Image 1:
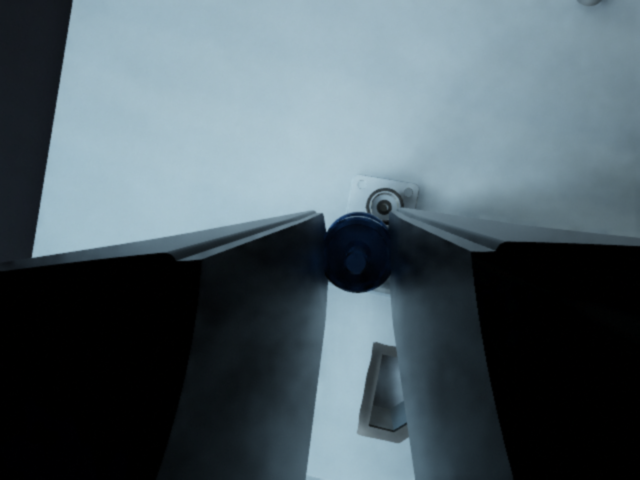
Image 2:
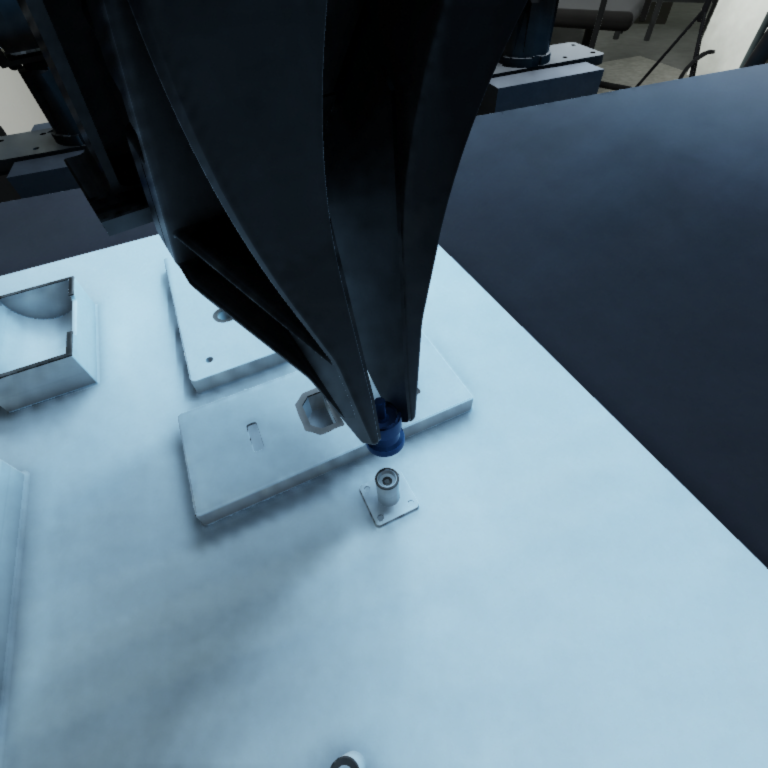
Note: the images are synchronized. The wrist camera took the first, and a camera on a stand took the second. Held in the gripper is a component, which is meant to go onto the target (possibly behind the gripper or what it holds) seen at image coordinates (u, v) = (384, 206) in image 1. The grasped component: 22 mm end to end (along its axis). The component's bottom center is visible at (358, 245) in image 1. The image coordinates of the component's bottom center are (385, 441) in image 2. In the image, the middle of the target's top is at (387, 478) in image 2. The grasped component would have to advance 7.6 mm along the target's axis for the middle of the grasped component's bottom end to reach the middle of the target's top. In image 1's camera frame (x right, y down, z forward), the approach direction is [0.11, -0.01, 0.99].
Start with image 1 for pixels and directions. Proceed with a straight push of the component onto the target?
No. Tilt the component's top 5 degrees toward the top of the picture, pivoting on its bottom. Move the component 5.9 mm right and 8.5 mm toward the top of the picture. Then push it straight on.

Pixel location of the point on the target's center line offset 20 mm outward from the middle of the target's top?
(393, 196)

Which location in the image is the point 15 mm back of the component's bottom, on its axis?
(356, 256)

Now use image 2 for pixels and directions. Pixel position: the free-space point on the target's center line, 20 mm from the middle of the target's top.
(384, 449)

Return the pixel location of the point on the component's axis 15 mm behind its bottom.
(381, 414)

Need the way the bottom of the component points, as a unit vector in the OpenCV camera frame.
[0.09, 0.69, 0.72]

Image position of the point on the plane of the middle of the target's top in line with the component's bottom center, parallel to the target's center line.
(386, 452)

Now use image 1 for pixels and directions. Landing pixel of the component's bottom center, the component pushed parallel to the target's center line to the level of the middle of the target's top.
(358, 244)
